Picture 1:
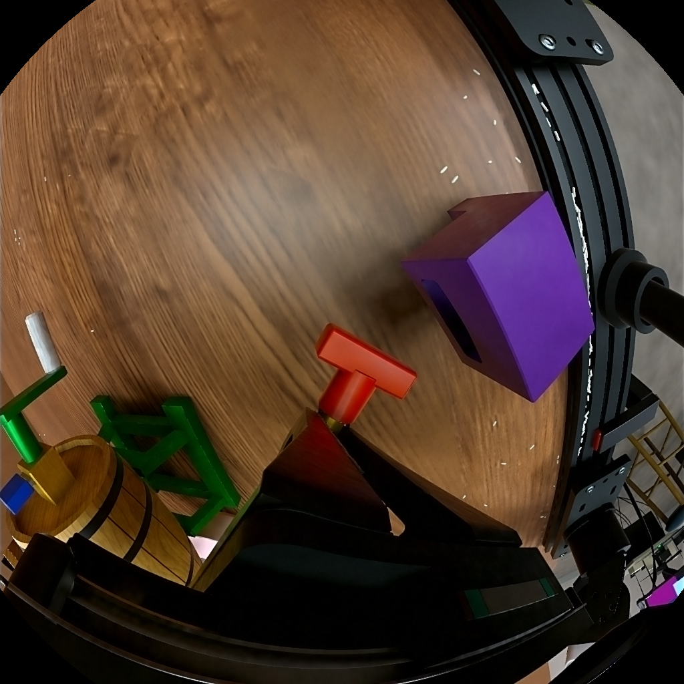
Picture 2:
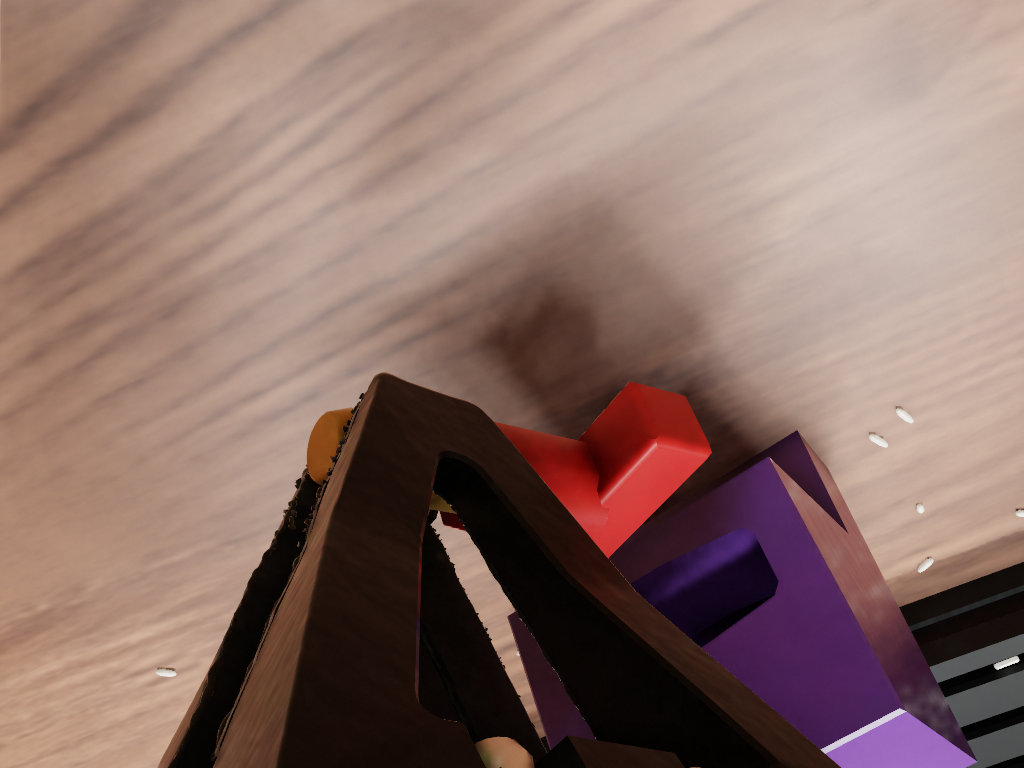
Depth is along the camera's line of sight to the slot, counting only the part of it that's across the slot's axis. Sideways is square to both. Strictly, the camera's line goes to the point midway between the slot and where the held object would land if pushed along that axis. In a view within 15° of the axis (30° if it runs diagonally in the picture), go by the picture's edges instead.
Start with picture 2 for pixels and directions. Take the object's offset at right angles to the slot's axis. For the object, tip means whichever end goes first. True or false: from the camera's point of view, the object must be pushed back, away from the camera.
True
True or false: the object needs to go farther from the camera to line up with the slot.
True
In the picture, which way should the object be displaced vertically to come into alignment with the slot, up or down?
Down
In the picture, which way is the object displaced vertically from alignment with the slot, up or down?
Up
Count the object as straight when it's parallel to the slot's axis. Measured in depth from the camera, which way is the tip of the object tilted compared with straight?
Toward the camera
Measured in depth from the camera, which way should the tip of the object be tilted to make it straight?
Away from the camera
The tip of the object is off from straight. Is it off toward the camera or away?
toward
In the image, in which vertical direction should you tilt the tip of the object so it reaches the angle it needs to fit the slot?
Down
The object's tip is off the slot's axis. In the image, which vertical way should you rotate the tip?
Down
